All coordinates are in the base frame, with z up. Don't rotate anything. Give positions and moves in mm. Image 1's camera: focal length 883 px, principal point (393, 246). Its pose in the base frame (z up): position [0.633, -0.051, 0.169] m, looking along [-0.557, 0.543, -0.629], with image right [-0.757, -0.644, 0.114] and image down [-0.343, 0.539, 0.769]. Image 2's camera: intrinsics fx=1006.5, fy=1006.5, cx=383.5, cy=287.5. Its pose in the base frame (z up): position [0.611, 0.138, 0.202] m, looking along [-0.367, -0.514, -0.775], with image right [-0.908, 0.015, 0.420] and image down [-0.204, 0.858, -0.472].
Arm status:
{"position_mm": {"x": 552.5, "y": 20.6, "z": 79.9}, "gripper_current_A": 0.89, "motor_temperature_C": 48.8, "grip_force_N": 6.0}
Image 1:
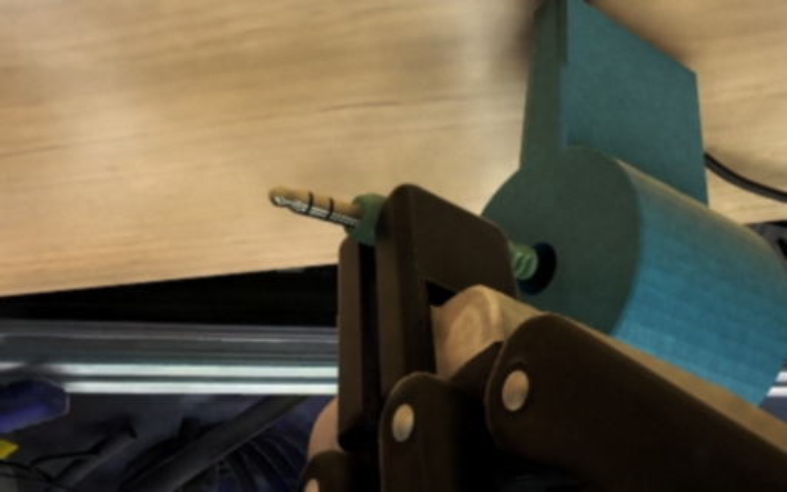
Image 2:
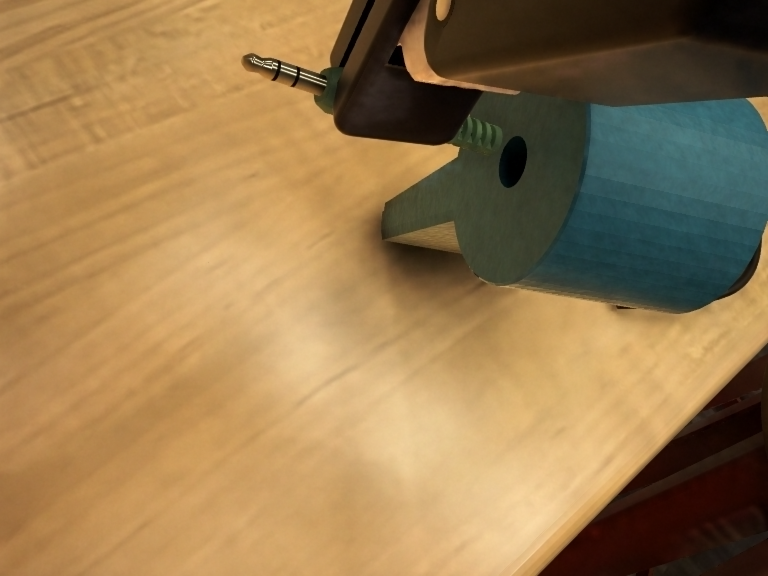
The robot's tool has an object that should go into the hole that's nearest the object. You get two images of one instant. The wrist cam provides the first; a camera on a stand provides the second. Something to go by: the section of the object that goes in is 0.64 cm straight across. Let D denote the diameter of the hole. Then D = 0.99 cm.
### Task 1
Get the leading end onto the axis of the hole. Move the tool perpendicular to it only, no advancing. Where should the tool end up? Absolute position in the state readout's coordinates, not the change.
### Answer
{"x": 552.3, "y": 22.7, "z": 77.8}

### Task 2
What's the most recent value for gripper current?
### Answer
0.89 A
